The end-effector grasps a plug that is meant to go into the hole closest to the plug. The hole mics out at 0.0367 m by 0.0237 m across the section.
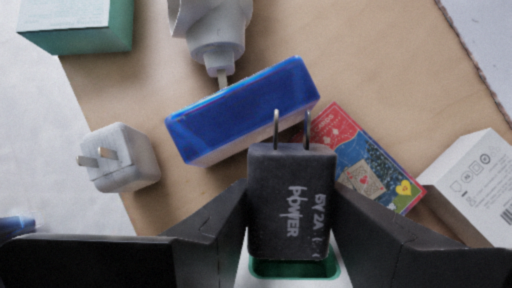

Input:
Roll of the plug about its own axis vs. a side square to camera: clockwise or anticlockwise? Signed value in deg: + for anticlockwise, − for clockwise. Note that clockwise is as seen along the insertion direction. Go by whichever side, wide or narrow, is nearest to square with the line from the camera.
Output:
7.7

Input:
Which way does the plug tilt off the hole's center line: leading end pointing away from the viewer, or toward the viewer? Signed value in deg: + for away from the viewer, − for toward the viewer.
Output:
-5.5

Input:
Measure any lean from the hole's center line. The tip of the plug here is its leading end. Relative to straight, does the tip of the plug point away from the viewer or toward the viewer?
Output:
toward

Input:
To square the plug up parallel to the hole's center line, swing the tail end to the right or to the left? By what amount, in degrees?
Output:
left, 0.5°

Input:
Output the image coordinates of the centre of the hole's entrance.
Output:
x=292, y=256

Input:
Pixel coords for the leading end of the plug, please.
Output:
x=286, y=244

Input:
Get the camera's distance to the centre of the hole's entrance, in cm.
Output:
12.2 cm

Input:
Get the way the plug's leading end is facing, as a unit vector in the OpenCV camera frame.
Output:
[-0.01, 0.97, 0.22]

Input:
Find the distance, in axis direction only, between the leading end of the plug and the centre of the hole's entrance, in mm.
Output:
5 mm

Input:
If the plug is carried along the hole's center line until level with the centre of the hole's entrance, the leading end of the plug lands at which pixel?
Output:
x=285, y=253

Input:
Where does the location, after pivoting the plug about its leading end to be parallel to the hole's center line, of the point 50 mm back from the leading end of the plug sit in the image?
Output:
x=289, y=140
